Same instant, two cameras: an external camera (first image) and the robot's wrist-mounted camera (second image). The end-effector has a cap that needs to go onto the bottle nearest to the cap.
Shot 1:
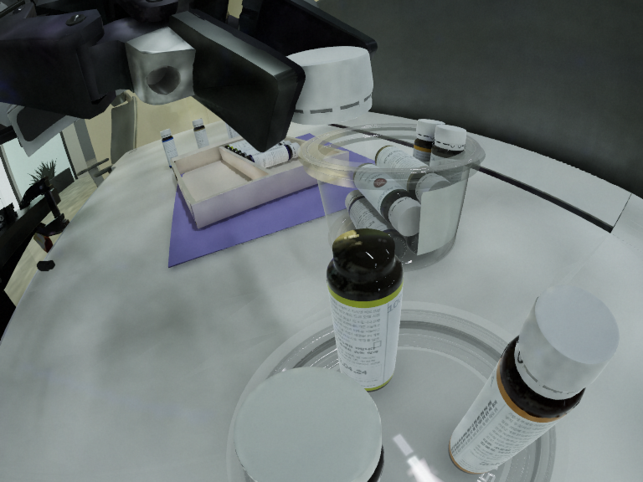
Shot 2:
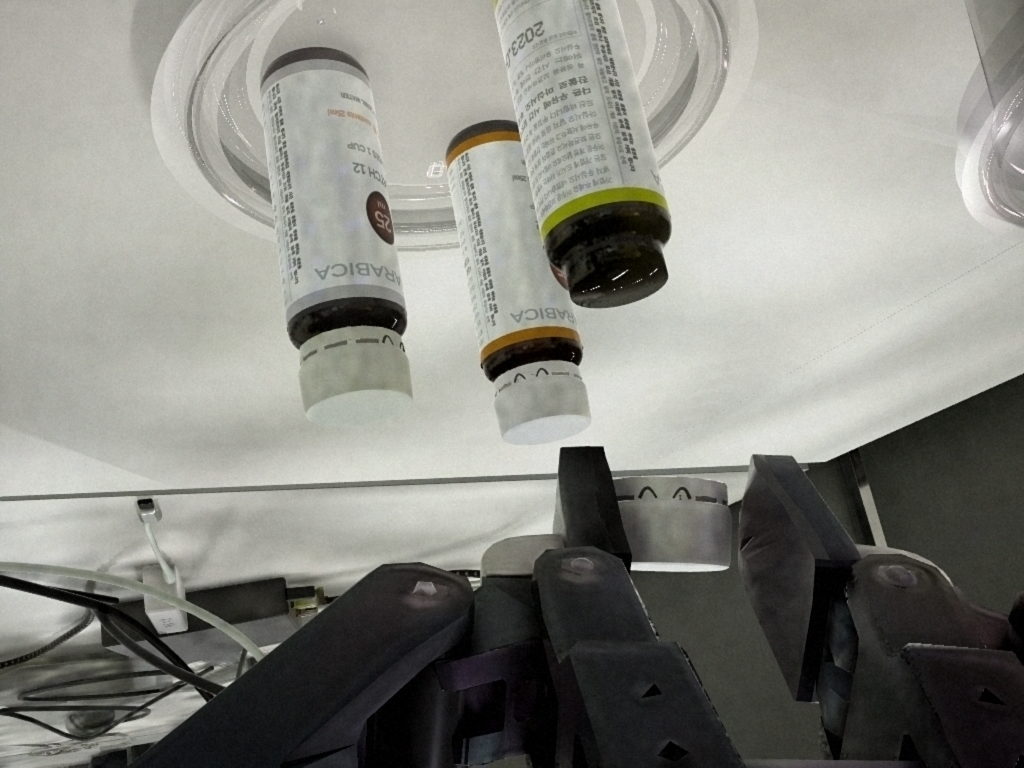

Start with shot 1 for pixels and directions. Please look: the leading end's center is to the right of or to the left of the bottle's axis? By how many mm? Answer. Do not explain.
left, 5.7 mm
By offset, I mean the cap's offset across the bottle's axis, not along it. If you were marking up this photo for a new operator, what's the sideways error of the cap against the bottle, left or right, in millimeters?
Left, 5.7 mm
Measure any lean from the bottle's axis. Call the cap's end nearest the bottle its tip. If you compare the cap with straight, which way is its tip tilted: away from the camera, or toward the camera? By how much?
Away from the camera, 13 degrees
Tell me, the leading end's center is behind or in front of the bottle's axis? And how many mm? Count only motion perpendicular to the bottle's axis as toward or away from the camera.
behind, 2.0 mm
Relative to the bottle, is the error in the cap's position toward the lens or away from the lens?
Away from the lens
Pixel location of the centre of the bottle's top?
(363, 244)
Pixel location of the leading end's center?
(328, 107)
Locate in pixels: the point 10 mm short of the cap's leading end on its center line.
(322, 68)
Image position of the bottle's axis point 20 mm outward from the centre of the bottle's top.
(359, 179)
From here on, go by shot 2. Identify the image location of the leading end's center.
(663, 484)
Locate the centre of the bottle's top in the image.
(619, 287)
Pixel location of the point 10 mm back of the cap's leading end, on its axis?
(663, 545)
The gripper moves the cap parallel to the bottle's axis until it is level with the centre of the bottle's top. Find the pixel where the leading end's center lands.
(614, 274)
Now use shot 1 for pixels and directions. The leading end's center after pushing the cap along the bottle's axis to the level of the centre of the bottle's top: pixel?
(343, 242)
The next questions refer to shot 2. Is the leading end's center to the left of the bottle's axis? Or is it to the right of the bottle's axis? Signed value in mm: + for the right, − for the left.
-0.3
